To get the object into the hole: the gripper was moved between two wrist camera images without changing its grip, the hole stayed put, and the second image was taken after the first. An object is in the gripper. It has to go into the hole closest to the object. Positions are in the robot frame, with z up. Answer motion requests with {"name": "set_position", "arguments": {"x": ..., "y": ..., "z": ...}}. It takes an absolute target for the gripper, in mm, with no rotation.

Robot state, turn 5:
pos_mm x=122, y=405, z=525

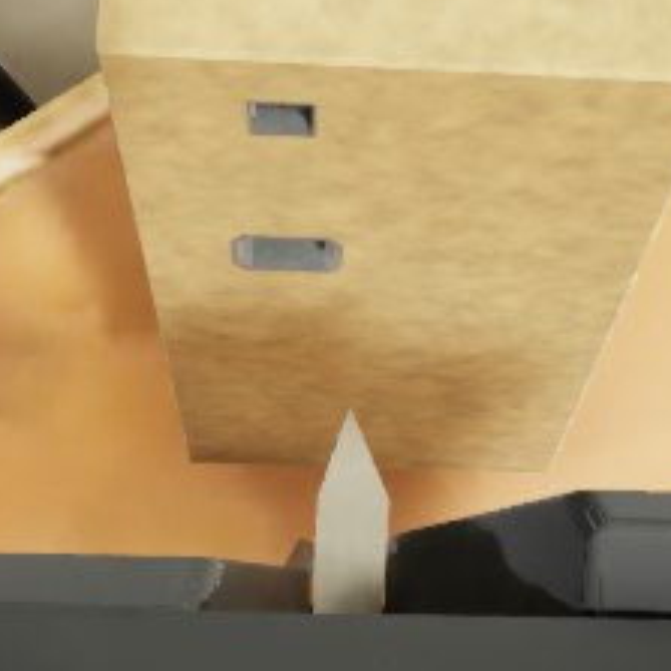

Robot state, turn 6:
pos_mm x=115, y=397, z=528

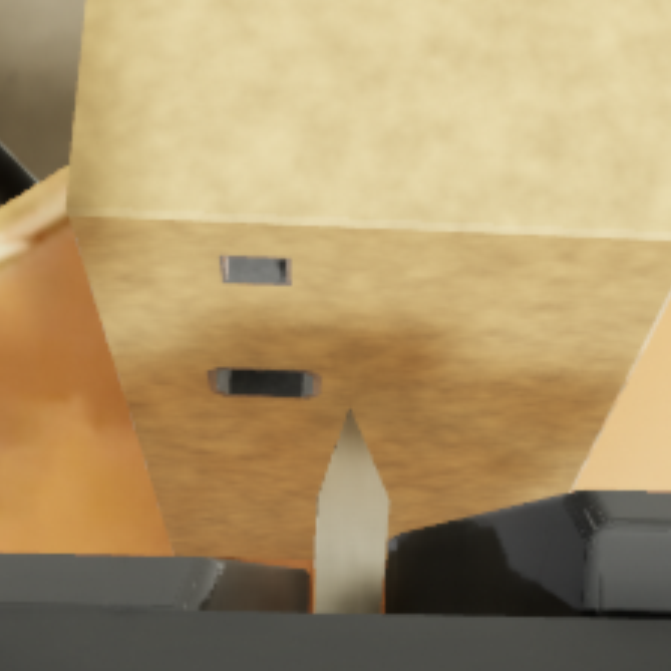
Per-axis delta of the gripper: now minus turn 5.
x=-7, y=-8, z=3

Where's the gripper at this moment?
x=115, y=397, z=528
